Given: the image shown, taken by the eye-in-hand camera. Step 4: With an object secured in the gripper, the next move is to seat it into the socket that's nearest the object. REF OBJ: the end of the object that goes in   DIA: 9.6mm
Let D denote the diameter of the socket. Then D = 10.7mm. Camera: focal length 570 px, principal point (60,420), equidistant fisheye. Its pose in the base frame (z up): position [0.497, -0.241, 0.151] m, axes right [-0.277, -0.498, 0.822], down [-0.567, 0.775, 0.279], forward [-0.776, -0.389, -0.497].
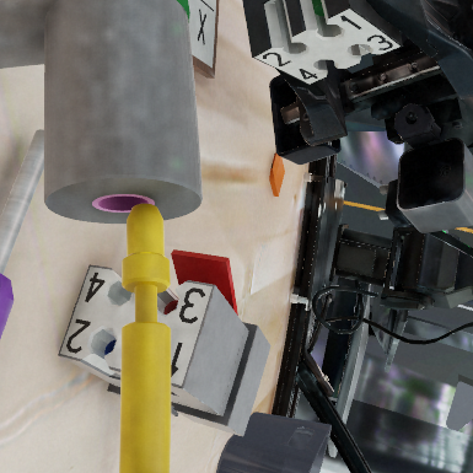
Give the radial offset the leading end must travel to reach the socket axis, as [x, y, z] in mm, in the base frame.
[-1.8, 0.2, -5.3]
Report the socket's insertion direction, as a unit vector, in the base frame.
[0.62, -0.74, -0.24]
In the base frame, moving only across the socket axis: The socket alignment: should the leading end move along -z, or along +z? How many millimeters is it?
-z, 5.3 mm
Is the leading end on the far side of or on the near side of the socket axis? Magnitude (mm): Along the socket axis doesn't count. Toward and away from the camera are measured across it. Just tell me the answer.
near side, 3.4 mm
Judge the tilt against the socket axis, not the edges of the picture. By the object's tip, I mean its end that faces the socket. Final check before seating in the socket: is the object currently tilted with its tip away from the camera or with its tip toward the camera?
It is tilted with its tip 9° away from the camera.
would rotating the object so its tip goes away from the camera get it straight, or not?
no
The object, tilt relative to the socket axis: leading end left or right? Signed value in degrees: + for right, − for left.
1
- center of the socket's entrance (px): (123,203)
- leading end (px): (144,208)
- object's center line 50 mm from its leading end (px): (144,454)
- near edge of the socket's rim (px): (122,196)
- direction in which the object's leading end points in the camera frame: [0.03, -1.00, 0.08]
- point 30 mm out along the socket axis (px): (125,343)
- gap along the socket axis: 2.1 mm
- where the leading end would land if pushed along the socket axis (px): (144,198)
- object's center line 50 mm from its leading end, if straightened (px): (146,452)
